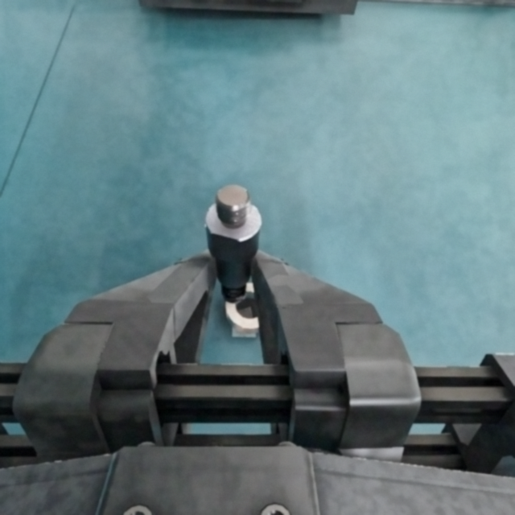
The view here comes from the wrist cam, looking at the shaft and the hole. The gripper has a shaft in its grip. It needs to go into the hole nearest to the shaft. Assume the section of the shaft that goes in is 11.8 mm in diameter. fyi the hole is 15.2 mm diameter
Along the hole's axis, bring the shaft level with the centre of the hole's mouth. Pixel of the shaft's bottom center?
(234, 307)
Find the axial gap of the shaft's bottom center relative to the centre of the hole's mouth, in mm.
16.6 mm
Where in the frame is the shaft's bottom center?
(234, 294)
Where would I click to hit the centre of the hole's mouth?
(249, 304)
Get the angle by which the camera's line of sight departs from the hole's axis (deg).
21.3°
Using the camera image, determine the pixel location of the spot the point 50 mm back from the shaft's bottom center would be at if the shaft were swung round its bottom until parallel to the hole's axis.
(233, 240)
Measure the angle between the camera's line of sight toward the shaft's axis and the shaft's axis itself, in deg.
29.0°
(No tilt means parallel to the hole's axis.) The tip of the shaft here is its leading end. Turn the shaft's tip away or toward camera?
away
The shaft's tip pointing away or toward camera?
toward
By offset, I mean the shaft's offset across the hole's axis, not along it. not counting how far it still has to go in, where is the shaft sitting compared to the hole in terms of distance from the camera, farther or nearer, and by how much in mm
nearer, 1.4 mm
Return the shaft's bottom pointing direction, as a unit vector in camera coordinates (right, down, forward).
[-0.05, 0.57, 0.82]
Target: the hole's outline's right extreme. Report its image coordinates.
(264, 305)
